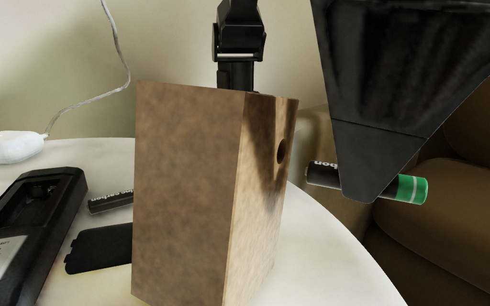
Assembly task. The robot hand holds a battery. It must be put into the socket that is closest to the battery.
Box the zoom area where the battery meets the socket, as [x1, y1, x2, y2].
[250, 100, 350, 200]
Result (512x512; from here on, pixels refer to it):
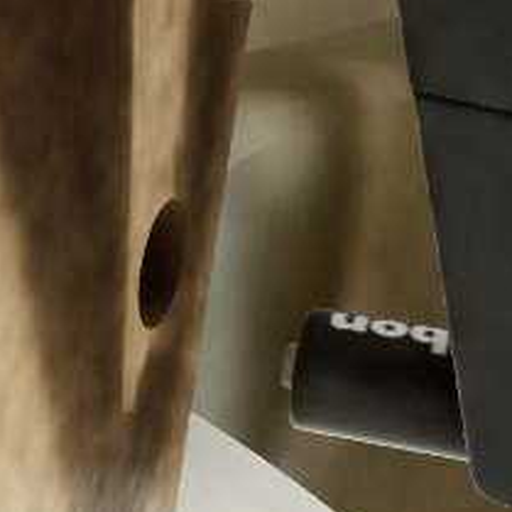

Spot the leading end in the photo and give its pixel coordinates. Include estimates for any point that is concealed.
[286, 364]

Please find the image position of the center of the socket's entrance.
[162, 264]

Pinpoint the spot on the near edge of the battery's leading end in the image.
[279, 364]

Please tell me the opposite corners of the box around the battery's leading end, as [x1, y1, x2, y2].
[274, 305, 297, 422]

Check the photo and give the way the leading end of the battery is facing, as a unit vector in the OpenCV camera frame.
[-0.93, -0.15, 0.33]

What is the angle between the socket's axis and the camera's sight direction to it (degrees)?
73°

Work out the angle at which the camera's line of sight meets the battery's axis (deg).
84°

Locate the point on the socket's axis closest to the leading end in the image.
[286, 288]

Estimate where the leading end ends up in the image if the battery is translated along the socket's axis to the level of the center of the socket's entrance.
[167, 337]

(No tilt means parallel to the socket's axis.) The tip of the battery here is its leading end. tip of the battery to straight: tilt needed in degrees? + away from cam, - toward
+6°

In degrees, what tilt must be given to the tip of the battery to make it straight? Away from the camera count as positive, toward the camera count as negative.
+6°

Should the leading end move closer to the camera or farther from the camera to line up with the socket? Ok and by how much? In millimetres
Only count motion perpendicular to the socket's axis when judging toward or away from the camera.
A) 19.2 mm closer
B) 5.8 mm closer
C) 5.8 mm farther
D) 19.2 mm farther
B
